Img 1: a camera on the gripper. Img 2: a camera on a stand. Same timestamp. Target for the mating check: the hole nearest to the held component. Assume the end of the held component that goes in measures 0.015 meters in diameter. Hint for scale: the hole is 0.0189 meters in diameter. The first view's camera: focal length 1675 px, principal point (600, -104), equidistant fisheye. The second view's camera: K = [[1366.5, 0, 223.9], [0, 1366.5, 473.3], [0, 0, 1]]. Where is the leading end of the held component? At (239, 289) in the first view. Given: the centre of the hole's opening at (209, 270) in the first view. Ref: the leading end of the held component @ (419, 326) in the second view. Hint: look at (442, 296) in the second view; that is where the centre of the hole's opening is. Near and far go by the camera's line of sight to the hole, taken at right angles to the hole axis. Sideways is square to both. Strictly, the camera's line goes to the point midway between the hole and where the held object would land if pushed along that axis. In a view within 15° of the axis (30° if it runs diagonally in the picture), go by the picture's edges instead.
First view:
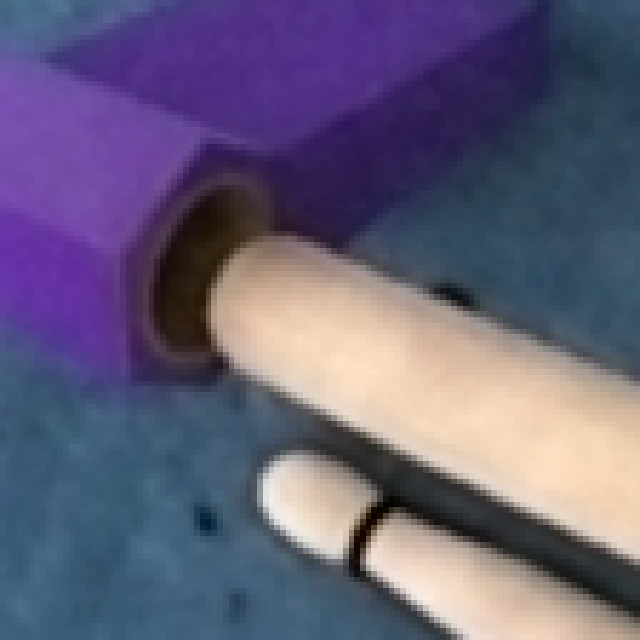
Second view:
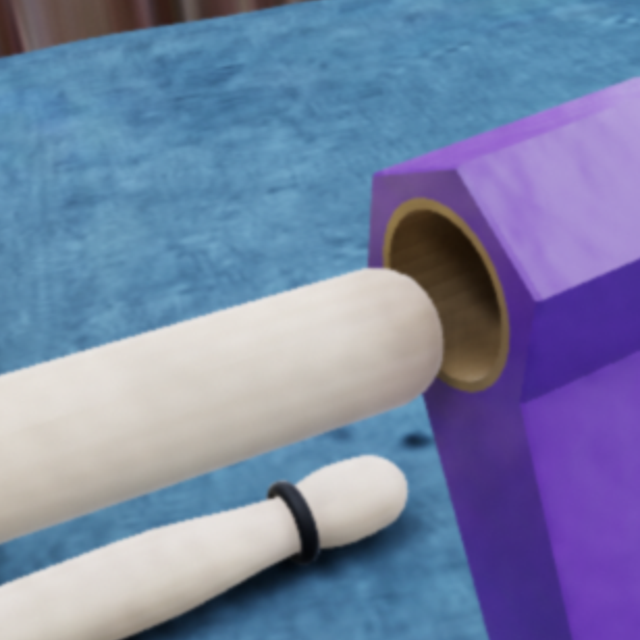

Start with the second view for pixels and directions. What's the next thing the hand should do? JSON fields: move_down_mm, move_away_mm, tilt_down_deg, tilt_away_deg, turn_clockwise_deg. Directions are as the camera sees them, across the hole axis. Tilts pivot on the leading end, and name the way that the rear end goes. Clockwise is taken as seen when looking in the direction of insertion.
{"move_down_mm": -1.9, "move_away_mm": -3.7, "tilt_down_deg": 5, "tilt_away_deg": 3, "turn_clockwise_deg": 0}
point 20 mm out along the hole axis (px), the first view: (364, 336)
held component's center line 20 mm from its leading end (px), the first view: (383, 358)
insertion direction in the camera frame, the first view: [-0.88, -0.22, 0.43]
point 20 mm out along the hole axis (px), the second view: (282, 362)
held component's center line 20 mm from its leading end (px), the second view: (260, 376)
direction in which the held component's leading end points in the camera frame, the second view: [0.87, -0.30, 0.40]
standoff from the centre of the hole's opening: 1.7 mm
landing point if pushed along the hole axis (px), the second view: (432, 320)
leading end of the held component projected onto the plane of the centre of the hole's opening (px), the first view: (227, 283)
